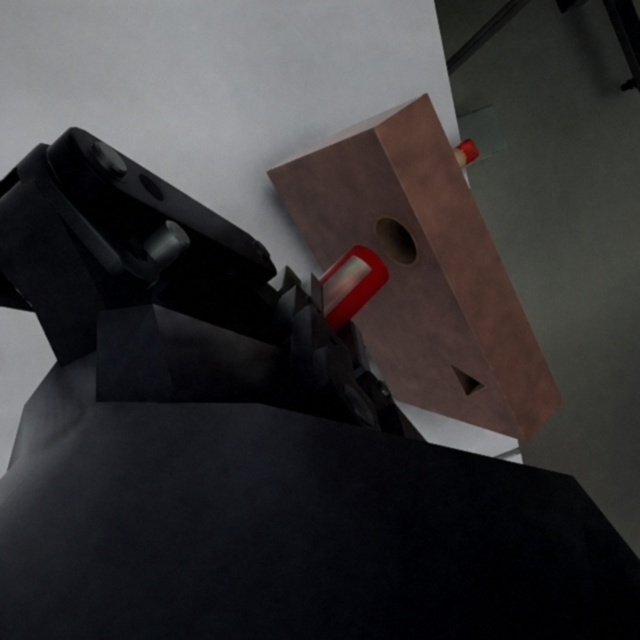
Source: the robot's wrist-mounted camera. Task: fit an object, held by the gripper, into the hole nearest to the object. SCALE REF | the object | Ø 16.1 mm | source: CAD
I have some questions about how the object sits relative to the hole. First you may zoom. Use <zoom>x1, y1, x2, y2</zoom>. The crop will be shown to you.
<zoom>290, 180, 450, 340</zoom>
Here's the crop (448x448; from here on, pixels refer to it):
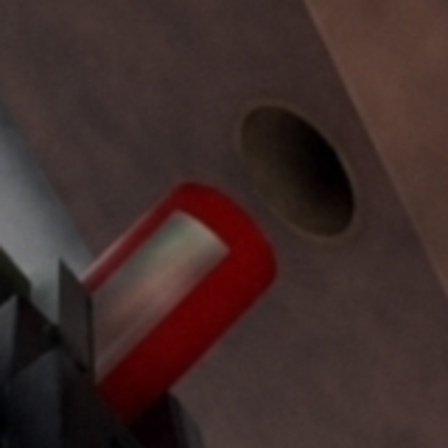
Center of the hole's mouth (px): (296, 172)
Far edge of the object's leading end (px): (199, 253)
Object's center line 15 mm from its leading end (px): (140, 318)
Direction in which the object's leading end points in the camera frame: [0.66, -0.67, 0.34]
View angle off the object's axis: 63°
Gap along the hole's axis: 11.6 mm
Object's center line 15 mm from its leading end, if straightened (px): (131, 306)
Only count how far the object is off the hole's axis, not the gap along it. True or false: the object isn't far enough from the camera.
False
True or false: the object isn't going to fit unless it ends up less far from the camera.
True
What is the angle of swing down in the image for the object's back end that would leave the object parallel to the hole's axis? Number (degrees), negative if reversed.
-6
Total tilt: 6°
